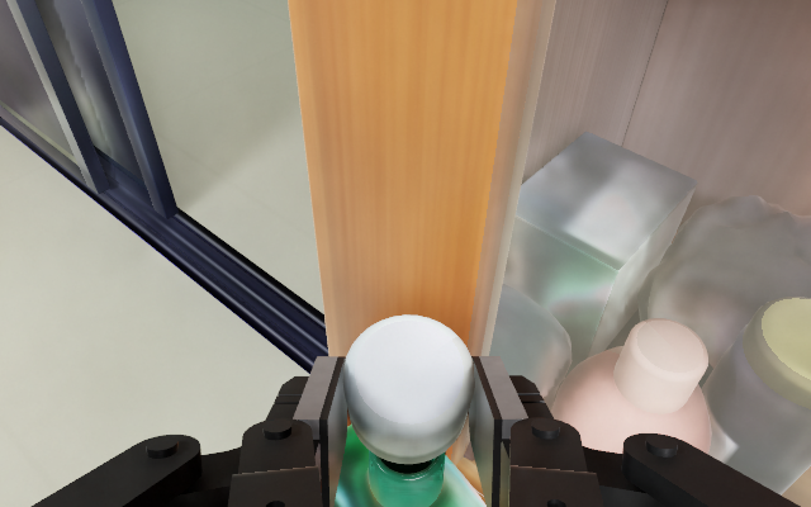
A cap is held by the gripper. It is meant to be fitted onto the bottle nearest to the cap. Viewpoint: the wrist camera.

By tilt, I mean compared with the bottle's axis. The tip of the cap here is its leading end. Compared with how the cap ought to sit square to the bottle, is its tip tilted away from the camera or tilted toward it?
Away from the camera
